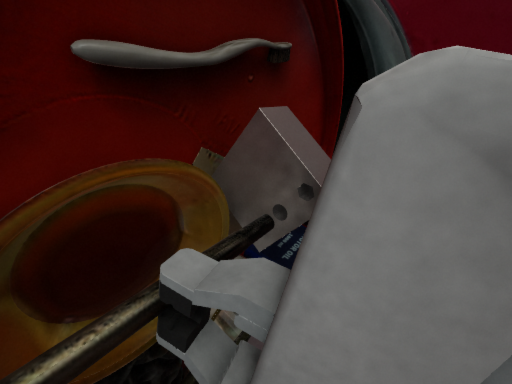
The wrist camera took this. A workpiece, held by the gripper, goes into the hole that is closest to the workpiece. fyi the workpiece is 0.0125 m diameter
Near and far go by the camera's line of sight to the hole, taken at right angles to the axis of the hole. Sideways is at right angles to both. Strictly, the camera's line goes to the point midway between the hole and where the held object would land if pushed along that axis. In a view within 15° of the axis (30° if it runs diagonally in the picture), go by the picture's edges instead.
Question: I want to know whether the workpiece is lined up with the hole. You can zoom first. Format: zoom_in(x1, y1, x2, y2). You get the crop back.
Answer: zoom_in(220, 170, 320, 270)
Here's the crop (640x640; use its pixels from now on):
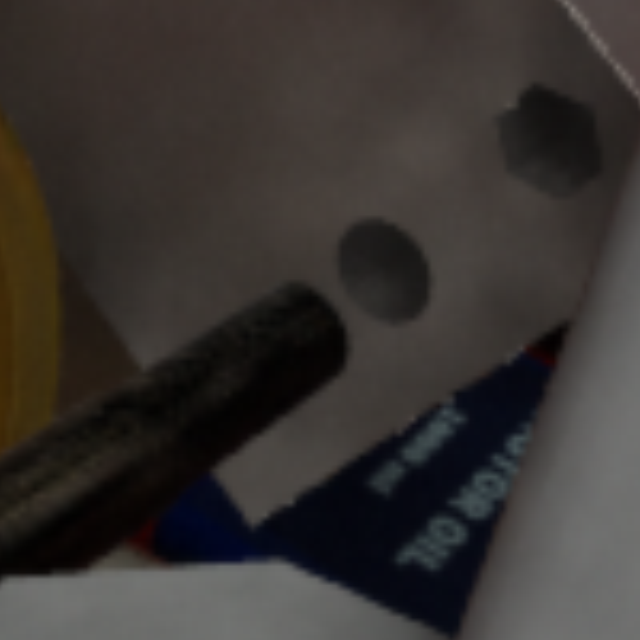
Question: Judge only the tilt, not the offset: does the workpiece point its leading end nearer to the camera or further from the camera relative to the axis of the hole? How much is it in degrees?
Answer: 1° nearer
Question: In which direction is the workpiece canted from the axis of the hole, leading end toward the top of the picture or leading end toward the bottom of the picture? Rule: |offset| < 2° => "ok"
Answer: ok
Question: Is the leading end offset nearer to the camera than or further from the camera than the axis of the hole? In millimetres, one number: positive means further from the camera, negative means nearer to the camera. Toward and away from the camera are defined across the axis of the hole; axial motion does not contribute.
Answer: -3.9
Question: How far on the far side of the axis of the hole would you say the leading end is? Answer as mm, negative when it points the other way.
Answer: -3.9
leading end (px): (308, 330)
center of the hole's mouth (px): (383, 271)
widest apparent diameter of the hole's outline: 114 px
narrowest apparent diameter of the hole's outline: 85 px
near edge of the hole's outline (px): (419, 247)
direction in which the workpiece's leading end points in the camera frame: [0.63, -0.32, 0.71]
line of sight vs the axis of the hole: 41°
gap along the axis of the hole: 19.8 mm
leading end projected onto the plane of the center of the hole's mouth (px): (408, 263)
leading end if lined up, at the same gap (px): (282, 338)
